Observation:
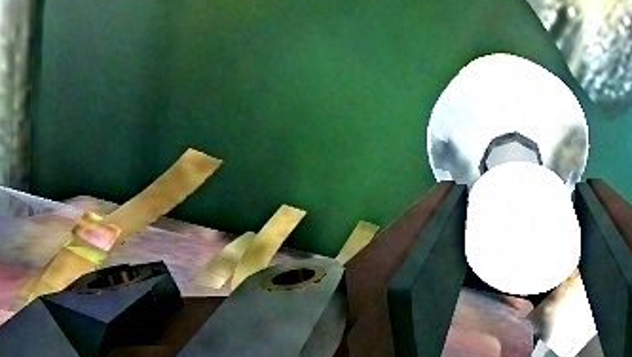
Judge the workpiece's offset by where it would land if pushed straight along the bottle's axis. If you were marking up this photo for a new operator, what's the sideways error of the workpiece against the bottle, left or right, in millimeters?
Right, 2.3 mm
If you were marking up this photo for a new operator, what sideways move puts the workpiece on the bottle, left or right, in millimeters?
Left, 2.3 mm
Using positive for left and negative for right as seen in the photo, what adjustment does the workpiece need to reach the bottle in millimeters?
+2.3 mm
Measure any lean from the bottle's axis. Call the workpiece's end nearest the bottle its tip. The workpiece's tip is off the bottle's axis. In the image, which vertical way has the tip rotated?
Up
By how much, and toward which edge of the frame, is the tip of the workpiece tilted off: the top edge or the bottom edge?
12° toward the top edge
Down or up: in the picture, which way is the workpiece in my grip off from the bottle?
down
